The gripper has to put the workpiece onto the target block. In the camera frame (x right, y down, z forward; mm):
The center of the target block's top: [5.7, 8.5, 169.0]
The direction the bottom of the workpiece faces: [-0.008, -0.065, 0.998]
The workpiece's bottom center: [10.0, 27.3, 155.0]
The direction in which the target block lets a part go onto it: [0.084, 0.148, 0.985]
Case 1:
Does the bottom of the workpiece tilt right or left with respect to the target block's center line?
Left
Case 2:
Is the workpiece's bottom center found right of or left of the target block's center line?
Right
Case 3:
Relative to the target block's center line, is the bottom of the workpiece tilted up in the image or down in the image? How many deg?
12.3 degrees up
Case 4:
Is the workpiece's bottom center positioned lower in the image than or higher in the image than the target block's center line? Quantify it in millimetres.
20.6 mm lower
